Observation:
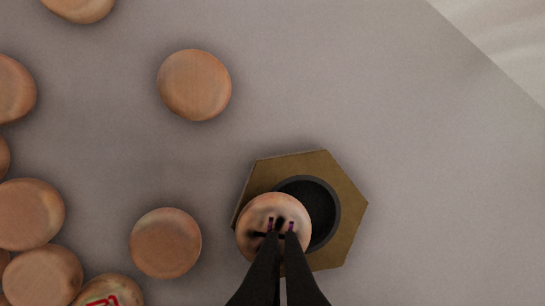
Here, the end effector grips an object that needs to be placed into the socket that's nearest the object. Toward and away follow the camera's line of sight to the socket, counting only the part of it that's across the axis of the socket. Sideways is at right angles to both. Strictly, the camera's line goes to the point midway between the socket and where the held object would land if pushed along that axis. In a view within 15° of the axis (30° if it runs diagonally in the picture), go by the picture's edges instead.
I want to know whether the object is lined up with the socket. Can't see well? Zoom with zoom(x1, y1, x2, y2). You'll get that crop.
zoom(130, 80, 350, 300)
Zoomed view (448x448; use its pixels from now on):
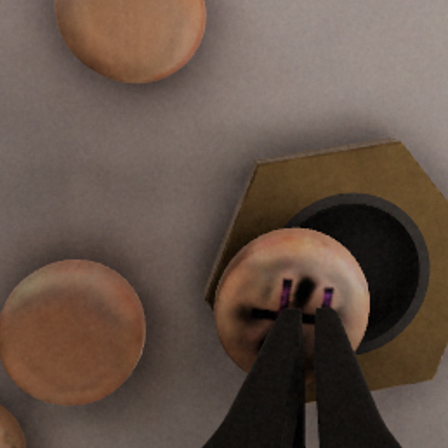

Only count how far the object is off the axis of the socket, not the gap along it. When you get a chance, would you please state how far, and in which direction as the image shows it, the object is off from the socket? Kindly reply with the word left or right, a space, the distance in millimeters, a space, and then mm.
left 11 mm

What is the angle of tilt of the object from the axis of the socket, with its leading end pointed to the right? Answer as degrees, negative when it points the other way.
8

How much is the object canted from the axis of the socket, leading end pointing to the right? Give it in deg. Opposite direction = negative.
8
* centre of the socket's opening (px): [348, 275]
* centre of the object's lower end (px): [292, 296]
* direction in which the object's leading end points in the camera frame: [0.03, -0.14, 0.99]
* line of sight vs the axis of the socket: 18 degrees
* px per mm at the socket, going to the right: 5.1
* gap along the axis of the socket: 7 mm
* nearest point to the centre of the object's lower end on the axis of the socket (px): [354, 284]
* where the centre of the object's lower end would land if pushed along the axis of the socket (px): [288, 286]
